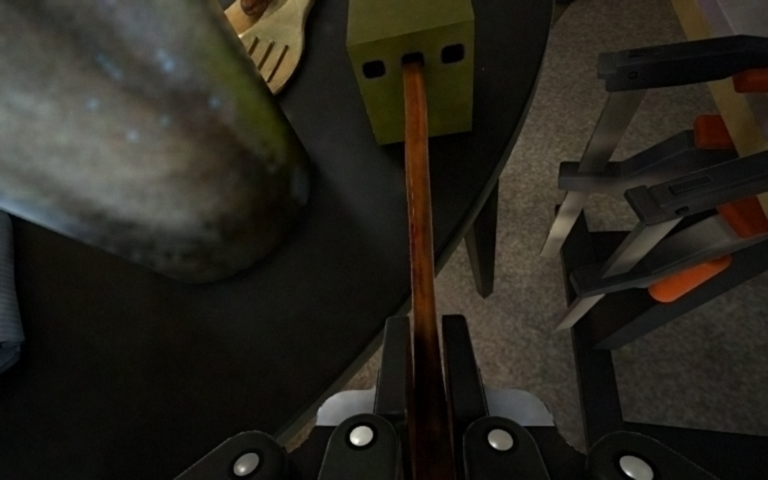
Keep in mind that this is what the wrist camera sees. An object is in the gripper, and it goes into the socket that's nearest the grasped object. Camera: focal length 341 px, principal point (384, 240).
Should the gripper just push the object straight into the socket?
Not yet. Shift the object 2 mm toward the viewer. Then push it straight in.
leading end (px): (412, 66)
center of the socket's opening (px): (412, 61)
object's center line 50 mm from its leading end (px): (416, 143)
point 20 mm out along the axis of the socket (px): (414, 89)
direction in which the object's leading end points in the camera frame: [0.00, -0.89, 0.46]
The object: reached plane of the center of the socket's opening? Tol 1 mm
yes
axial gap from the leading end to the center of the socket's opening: 1 mm
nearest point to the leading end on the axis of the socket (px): (412, 62)
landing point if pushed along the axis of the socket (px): (412, 65)
